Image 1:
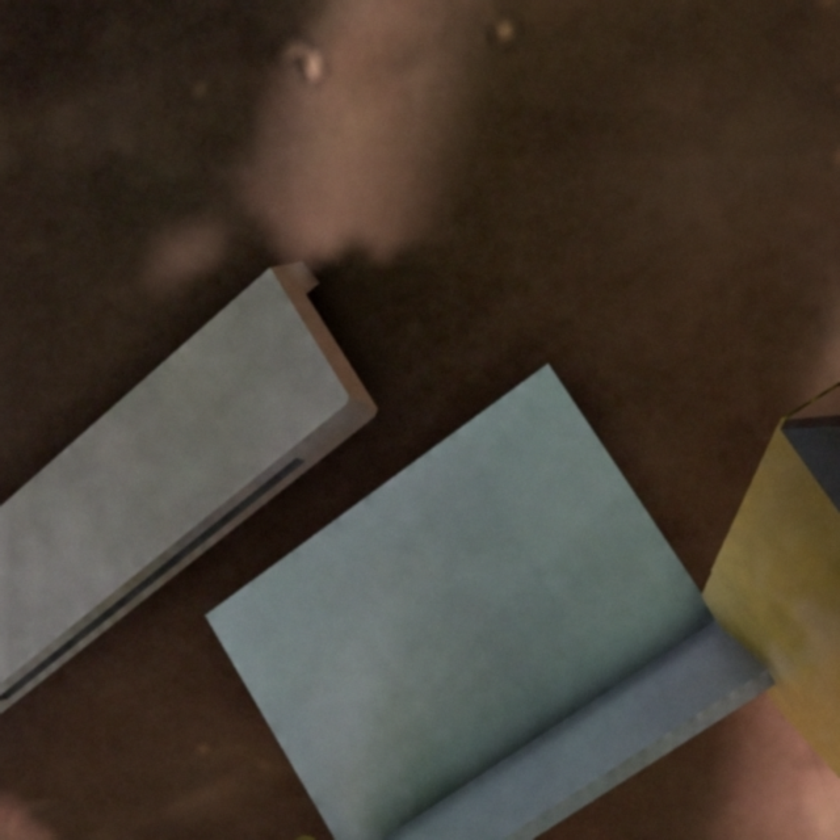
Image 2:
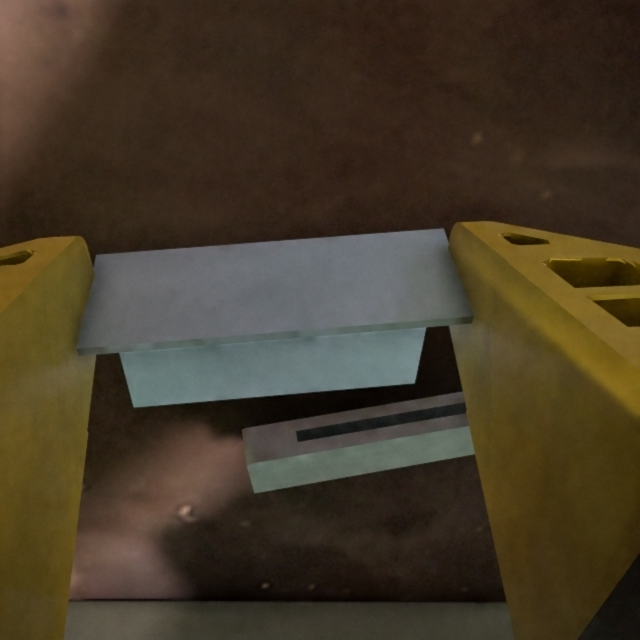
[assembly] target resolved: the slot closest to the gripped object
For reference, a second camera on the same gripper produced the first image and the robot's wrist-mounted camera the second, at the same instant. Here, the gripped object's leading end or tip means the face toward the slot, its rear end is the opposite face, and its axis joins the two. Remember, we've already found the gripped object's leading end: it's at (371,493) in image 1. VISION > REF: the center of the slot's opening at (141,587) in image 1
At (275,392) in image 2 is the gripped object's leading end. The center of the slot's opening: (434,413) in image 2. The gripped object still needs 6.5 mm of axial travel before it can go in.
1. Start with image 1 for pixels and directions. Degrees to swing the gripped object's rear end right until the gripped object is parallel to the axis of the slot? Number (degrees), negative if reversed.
-7
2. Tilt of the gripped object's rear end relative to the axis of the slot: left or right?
Right
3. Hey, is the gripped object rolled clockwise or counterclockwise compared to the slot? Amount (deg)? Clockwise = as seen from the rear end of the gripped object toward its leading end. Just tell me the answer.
Clockwise, 5 degrees
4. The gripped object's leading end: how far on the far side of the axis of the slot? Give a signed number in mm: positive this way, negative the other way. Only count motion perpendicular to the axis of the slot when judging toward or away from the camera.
-9.1
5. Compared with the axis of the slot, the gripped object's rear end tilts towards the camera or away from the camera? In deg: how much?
Away, 14 degrees
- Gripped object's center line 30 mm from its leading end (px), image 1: (509,691)
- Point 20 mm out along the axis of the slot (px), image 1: (200,729)
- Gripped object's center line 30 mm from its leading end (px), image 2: (262,281)
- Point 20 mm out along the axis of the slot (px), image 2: (451,373)
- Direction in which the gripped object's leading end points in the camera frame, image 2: [0.02, 0.70, 0.72]
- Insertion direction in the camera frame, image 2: [-0.01, 0.48, 0.88]
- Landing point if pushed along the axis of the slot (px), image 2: (277,404)
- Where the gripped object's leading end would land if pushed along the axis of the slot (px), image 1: (347,453)
